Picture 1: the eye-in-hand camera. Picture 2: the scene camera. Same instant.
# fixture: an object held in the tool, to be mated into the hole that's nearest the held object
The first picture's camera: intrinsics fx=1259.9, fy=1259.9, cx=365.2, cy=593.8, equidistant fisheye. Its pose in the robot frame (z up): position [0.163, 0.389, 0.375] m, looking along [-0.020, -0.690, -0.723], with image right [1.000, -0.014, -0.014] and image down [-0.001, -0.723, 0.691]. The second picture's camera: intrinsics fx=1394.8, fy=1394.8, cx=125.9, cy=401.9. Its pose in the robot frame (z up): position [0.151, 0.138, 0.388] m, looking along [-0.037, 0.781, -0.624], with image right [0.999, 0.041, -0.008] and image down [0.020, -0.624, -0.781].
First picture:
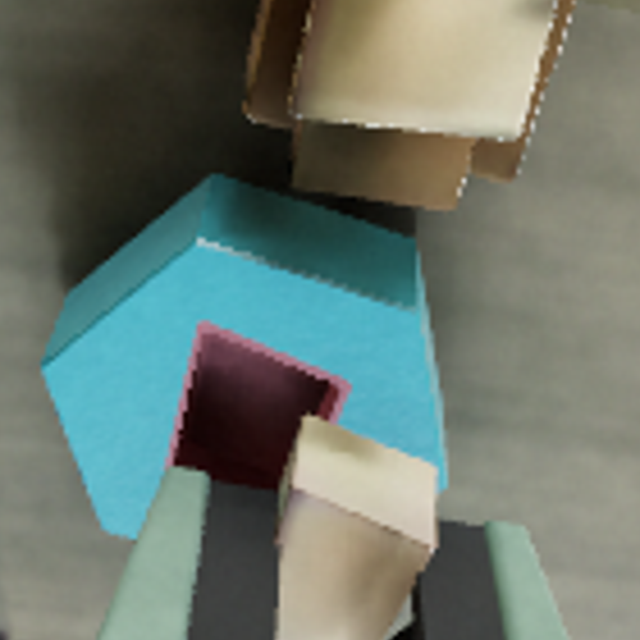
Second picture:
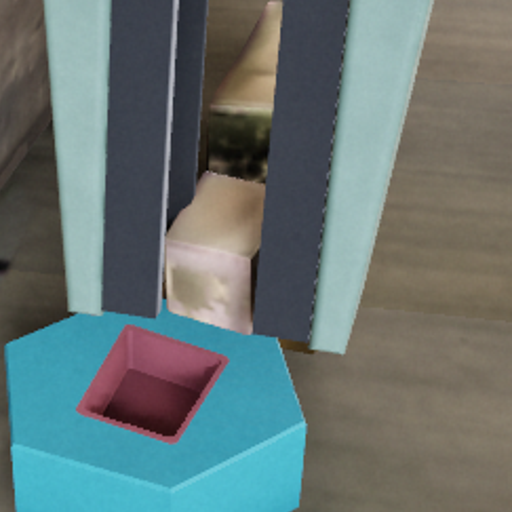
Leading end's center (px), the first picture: [339, 505]
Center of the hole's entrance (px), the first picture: [247, 429]
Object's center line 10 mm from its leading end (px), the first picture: [336, 573]
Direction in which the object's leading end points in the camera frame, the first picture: [0.01, -0.71, 0.70]
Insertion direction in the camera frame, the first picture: [0.01, -0.69, 0.72]
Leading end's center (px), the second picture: [227, 285]
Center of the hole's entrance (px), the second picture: [149, 381]
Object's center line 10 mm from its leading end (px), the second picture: [229, 227]
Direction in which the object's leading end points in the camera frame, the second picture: [0.01, 0.76, 0.65]
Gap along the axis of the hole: 16 mm
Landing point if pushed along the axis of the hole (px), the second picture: [223, 374]
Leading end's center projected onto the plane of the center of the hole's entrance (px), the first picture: [343, 414]
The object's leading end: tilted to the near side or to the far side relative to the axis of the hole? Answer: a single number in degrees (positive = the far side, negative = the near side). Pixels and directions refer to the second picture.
2
